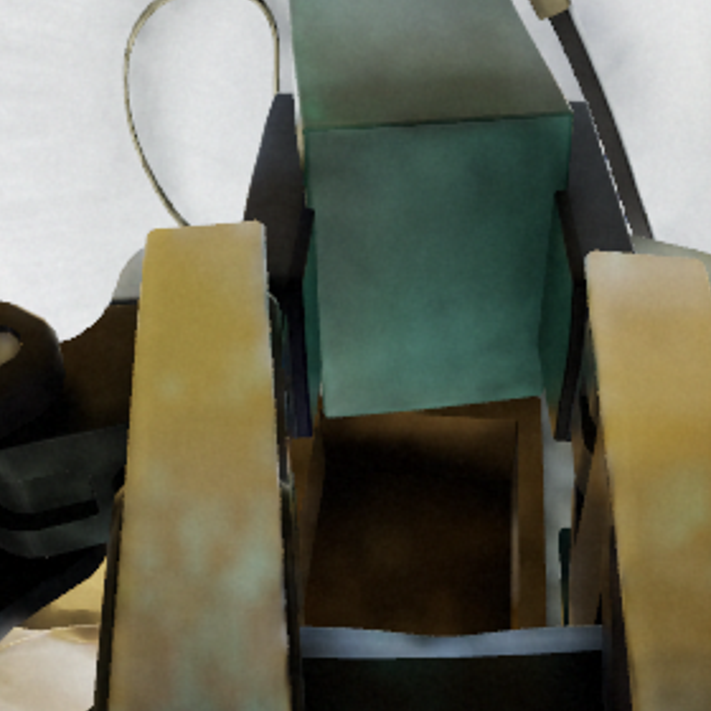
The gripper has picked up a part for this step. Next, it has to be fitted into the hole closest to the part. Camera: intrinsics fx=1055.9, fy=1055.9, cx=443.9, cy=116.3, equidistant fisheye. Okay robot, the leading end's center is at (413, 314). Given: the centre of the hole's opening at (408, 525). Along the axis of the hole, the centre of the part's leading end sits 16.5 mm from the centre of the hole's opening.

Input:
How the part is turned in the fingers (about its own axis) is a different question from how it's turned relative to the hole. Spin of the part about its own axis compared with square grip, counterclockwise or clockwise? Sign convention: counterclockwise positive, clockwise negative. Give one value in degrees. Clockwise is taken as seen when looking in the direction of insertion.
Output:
+8
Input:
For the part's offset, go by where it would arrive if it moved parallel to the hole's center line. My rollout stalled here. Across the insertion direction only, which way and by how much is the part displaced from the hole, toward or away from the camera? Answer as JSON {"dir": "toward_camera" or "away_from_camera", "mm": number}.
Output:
{"dir": "away_from_camera", "mm": 22.4}
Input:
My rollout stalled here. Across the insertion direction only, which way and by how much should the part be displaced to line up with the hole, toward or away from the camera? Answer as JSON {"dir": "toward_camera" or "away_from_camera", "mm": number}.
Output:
{"dir": "toward_camera", "mm": 22.4}
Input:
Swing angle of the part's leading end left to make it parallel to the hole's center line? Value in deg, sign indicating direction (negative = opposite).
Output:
0
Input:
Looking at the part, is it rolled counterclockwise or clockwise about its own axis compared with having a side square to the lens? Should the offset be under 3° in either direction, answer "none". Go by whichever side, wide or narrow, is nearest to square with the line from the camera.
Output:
Counterclockwise
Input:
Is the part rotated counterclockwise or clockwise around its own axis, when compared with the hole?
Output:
Counterclockwise
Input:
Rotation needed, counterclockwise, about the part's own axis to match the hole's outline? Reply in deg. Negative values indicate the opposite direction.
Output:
-12
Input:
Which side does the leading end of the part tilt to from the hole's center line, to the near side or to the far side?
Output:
Near side
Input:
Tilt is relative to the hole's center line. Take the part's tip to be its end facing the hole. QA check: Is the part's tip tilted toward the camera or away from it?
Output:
The tip is tilted 4° toward the camera.
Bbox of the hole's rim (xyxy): [278, 408, 518, 660]
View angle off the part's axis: 50°
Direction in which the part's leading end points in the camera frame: [-0.02, 0.87, 0.49]
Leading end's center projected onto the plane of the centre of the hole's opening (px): (413, 396)
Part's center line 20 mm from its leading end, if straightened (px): (412, 194)
